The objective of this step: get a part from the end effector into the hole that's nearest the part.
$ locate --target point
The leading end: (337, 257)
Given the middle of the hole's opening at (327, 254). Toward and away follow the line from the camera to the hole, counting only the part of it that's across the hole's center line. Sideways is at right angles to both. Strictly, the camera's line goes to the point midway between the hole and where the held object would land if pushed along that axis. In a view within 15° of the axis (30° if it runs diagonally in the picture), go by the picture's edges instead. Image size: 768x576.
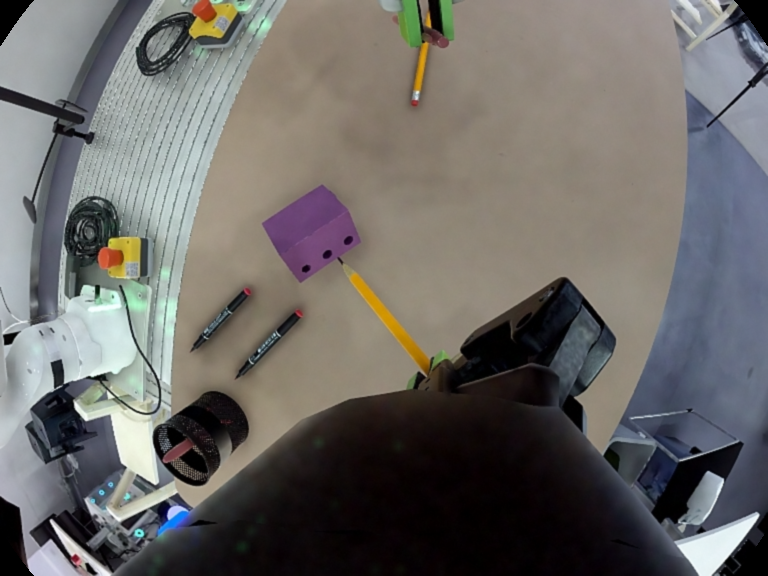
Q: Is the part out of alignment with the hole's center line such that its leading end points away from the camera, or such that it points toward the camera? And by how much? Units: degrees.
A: 1 degree away
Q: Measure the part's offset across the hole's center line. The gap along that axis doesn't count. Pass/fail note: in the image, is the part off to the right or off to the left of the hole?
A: Off to the right
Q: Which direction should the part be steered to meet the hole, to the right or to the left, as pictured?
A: It should be steered to the left.
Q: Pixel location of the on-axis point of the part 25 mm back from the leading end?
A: (353, 276)
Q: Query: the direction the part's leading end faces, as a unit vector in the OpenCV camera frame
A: [-0.55, -0.62, 0.56]
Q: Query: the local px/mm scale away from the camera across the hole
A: 0.9
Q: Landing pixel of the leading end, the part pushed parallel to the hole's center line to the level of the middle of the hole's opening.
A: (331, 249)
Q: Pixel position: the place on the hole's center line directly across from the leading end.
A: (333, 262)
